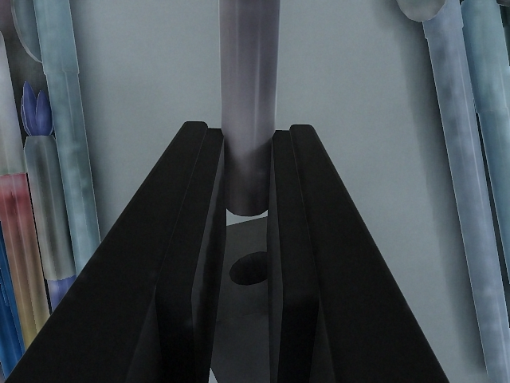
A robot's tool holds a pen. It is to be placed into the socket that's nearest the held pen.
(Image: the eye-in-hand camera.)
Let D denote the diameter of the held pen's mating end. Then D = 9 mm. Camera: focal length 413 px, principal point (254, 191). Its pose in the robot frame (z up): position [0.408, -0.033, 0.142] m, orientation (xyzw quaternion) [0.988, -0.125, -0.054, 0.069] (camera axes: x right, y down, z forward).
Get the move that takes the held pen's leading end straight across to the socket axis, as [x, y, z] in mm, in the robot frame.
[-2.4, 0.0, 0.0]
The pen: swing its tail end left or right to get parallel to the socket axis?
left
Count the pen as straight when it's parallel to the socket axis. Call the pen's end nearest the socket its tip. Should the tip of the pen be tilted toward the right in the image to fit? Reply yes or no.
yes
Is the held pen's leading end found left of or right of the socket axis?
right
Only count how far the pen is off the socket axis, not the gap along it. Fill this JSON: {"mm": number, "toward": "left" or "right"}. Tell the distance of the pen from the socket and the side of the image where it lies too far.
{"mm": 2, "toward": "right"}
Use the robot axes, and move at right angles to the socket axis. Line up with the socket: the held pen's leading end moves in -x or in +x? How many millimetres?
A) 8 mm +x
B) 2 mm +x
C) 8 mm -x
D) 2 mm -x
D
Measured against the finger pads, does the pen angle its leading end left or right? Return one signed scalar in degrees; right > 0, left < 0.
0
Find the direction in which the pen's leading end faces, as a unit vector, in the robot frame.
[-0.29, -0.92, -0.27]
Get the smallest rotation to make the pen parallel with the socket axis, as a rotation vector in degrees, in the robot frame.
[2, -5, 16]
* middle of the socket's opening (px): (254, 267)
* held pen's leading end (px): (247, 207)
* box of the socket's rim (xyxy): [228, 251, 279, 285]
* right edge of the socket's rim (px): (278, 258)
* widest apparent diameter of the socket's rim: 52 px
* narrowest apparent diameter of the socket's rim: 30 px
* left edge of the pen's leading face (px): (222, 209)
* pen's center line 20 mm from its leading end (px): (248, 95)
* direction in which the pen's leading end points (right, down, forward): [-0.02, 0.91, 0.42]
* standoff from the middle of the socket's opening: 13 mm
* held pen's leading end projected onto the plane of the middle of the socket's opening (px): (266, 264)
